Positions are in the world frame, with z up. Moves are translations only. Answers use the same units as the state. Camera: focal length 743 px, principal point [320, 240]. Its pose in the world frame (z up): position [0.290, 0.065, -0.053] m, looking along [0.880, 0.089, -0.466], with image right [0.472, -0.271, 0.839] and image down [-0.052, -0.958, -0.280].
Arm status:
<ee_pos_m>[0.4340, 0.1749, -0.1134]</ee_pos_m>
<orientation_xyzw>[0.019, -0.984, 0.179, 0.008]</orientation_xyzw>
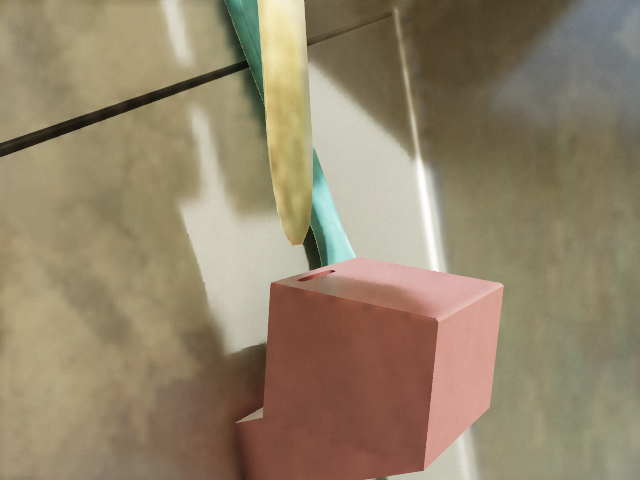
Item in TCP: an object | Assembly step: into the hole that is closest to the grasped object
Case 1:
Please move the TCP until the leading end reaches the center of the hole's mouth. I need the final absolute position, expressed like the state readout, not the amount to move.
[0.4419, 0.1674, -0.1150]
